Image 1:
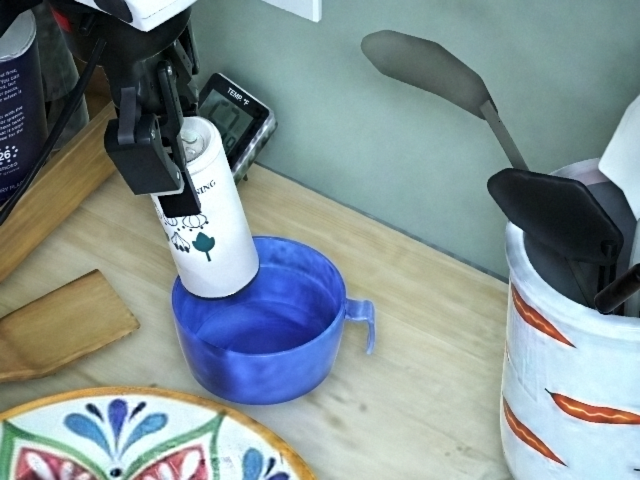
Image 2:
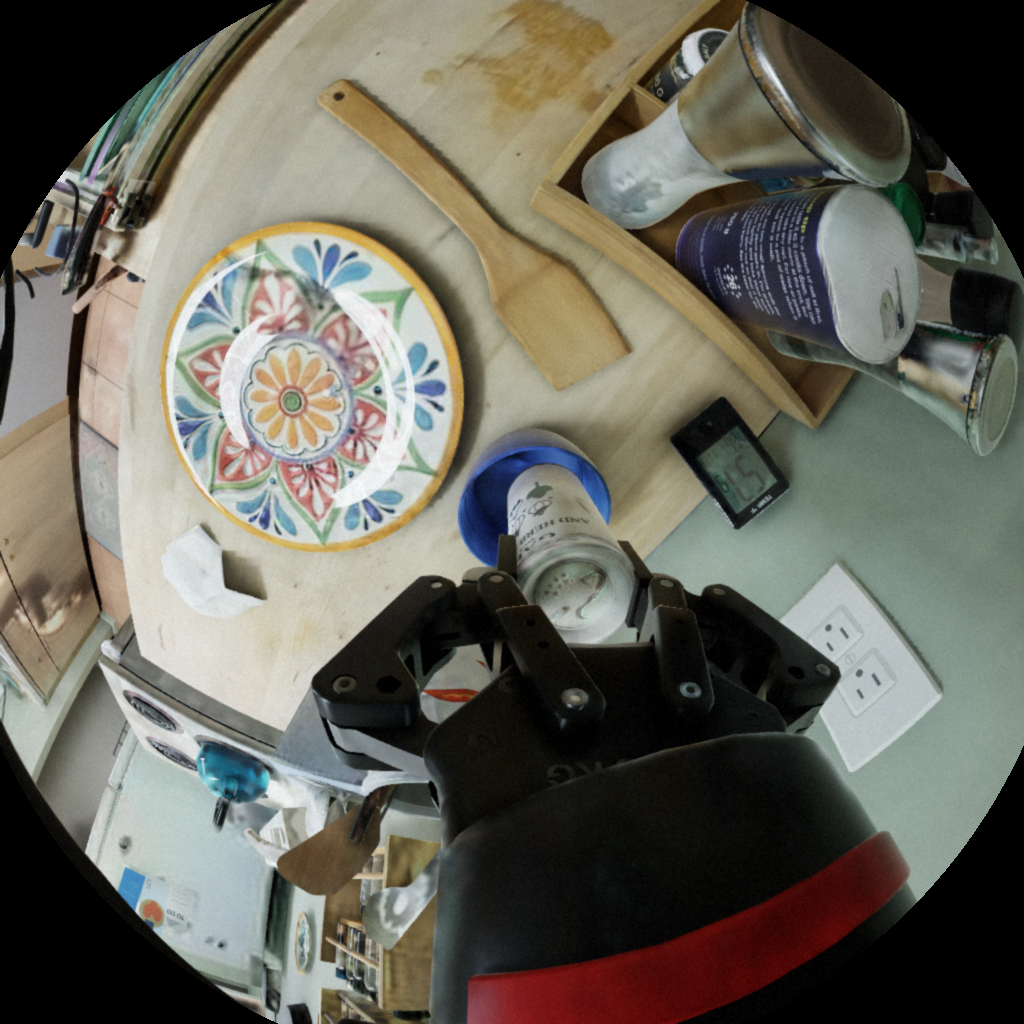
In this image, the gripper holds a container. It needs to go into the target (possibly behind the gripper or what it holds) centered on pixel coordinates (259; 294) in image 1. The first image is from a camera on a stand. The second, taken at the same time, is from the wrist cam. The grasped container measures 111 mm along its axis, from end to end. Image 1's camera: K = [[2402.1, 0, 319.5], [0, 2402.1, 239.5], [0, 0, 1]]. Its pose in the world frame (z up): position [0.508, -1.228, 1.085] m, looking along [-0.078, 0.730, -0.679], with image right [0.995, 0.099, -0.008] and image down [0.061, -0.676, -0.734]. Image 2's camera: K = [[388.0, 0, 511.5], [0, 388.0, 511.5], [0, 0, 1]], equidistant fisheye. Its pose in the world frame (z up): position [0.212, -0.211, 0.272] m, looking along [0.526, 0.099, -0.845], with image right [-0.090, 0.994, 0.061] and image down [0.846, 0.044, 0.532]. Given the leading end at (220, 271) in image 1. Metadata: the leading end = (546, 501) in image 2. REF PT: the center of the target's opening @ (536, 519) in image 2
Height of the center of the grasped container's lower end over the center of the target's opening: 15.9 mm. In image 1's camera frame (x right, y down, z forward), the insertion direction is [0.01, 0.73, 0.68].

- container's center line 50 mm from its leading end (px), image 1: (202, 215)
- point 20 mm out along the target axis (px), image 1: (258, 271)
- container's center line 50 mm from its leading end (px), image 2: (555, 535)
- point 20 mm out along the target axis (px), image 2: (539, 535)
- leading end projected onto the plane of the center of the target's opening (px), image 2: (543, 489)
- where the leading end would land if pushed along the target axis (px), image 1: (221, 289)

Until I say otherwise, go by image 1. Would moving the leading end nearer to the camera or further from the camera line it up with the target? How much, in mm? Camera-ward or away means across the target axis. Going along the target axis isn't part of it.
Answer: nearer, 5.6 mm

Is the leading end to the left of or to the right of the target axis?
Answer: left

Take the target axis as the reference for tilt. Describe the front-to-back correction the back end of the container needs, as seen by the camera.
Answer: Leaning away from the camera

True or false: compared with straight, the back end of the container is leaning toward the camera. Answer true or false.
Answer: true

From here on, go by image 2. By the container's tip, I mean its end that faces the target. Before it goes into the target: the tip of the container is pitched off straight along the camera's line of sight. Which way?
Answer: Away from the lens

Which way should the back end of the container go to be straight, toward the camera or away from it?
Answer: Away from the camera, by 11°.

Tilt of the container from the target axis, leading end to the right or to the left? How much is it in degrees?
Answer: 0 degrees
